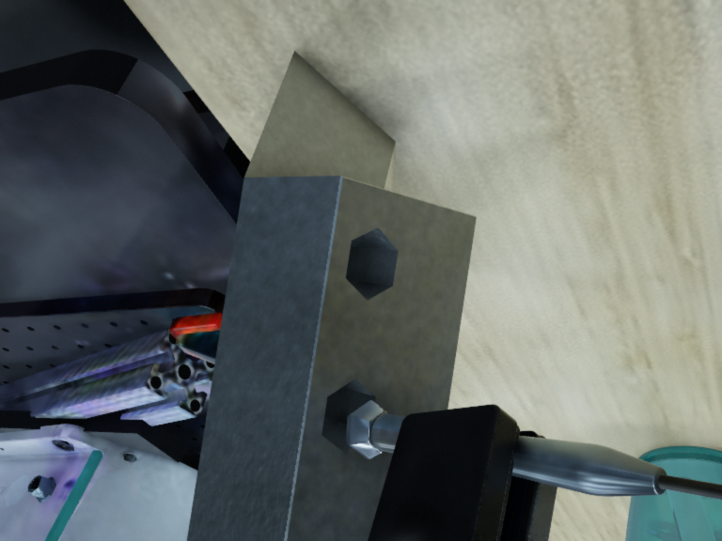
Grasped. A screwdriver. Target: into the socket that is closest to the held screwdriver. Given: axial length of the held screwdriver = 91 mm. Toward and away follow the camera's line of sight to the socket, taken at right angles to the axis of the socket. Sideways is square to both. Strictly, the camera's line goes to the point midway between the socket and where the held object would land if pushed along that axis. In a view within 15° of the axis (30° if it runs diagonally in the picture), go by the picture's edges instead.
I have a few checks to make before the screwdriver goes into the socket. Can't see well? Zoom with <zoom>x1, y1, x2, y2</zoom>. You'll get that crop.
<zoom>280, 340, 440, 500</zoom>
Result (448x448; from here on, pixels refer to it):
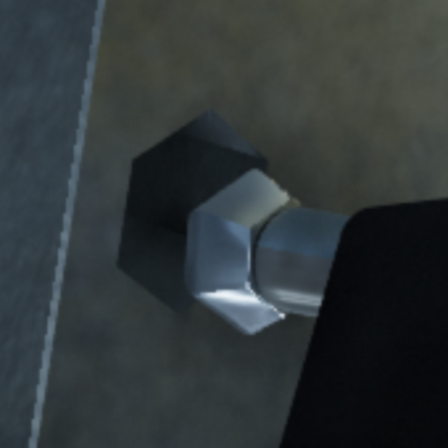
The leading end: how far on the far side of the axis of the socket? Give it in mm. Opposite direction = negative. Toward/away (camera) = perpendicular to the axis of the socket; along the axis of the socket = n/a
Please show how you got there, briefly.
Leading end at (226, 247), socket at (194, 211)
Gap along the axis ≈ 6.7 mm
Pushed straight in, it lands at (168, 226)
Its miss has a component of 20.5 px to the near side
Scale that way ≈ 8.92 px/mm
Offset = 20.5 / 8.92 = 2.3 mm
Answer: -2.3
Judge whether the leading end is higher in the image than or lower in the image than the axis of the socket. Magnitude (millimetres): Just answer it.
lower, 1.7 mm
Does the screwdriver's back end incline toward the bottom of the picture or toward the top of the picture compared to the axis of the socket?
up
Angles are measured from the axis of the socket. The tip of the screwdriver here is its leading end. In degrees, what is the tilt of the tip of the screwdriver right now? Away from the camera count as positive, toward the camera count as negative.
+8°
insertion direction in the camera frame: [-0.68, -0.09, 0.73]
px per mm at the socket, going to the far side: 8.8
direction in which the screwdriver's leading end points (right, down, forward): [-0.62, 0.06, 0.78]
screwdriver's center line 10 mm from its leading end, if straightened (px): (320, 280)
